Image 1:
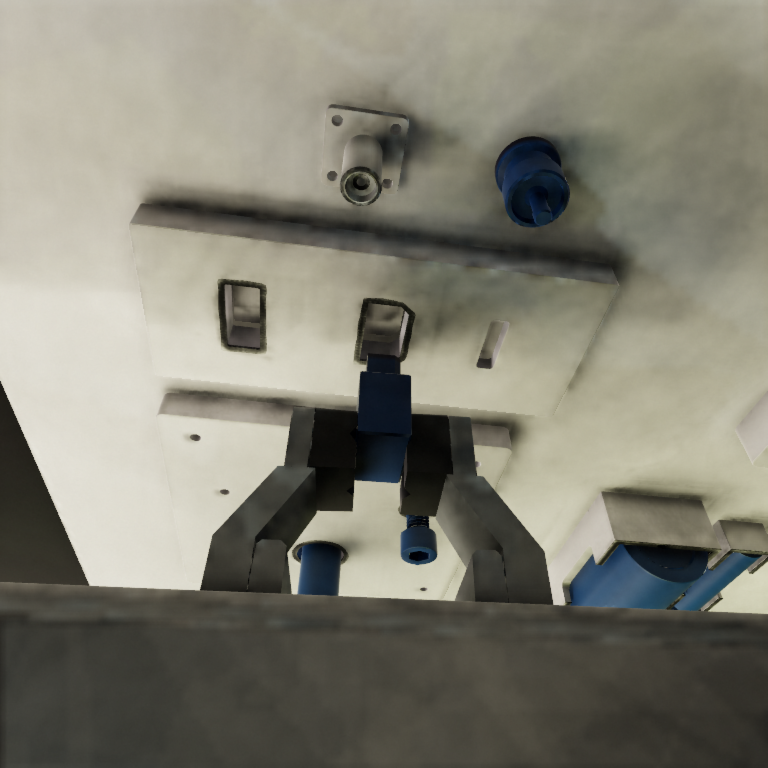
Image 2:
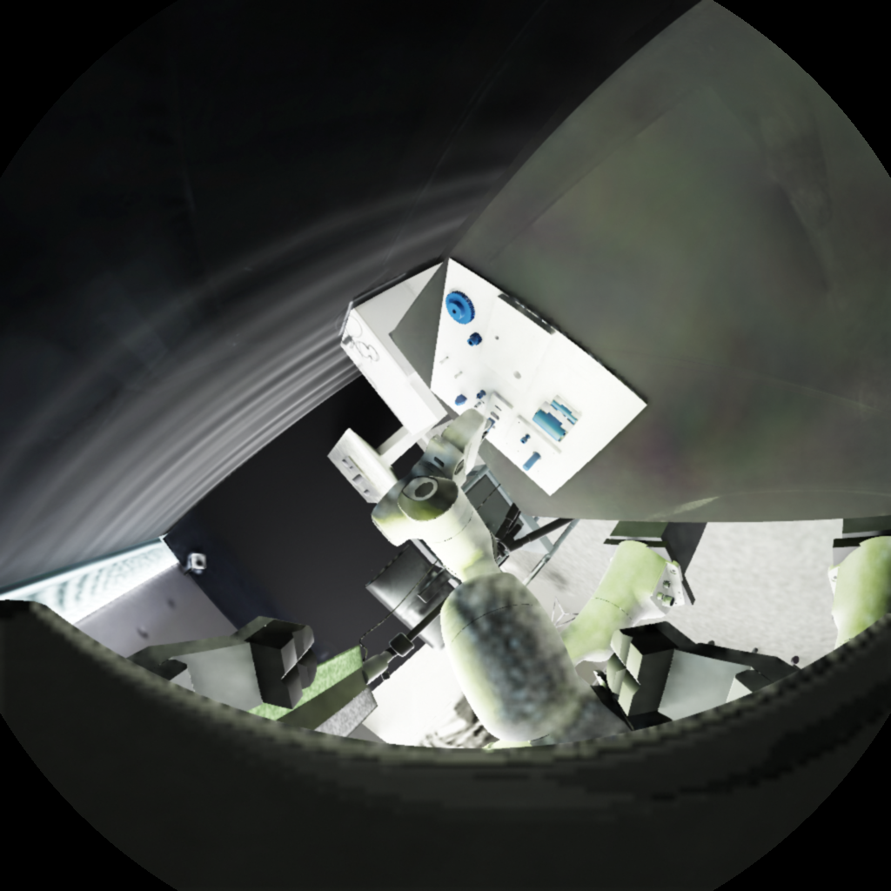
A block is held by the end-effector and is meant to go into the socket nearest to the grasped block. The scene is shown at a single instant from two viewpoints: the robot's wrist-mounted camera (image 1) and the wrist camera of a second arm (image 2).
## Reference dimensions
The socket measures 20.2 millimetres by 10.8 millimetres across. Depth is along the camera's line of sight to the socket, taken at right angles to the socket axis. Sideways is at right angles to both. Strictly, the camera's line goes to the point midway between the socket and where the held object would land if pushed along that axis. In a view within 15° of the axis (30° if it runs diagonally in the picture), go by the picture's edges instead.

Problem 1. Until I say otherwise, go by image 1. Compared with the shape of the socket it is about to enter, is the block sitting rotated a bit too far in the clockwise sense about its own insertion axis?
No

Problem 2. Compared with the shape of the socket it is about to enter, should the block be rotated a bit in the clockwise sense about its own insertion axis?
Yes

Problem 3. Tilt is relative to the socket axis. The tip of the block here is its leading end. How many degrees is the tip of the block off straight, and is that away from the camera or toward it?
6°, toward the camera

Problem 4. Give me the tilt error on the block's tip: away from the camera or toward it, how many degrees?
Toward the camera, 6°

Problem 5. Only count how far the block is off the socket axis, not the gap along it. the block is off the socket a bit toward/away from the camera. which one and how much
away, 2.6 mm
